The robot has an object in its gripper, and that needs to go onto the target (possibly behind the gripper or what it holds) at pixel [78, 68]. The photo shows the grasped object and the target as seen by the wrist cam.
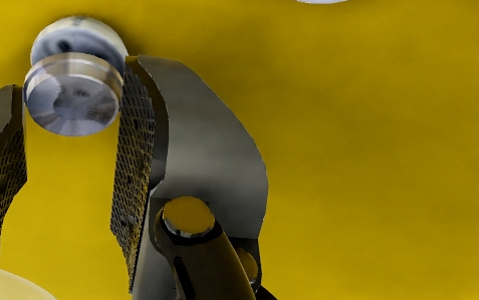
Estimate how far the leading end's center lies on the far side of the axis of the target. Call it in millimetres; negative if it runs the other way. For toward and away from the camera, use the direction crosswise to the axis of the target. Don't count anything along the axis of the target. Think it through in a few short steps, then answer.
Leading end at (73, 88), target at (78, 68)
Gap along the axis ≈ 3.8 mm
Pushed straight on, it lands at (77, 79)
Its miss has a component of 11.0 px away from the camera
Scale that way ≈ 2.83 px/mm
Offset = 11.0 / 2.83 = 3.9 mm
Answer: 3.9
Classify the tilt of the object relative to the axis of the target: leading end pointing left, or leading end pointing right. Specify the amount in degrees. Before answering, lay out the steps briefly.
Leading end at (73, 88)
10 mm back along its center line: (72, 117)
If it were straight, that would be at (65, 116)
The difference has a component of 7.5 px right
At about 4.08 px/mm, that's 7.5 / 4.08 = 1.8 mm
Its back end leans asin(1.8 / 10) = 10° that way, so its leading end points left
Answer: Left, 10°
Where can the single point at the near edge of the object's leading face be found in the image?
(86, 51)
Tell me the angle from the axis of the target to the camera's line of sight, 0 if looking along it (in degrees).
42°
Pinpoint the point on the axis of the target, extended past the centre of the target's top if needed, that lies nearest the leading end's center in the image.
(74, 77)
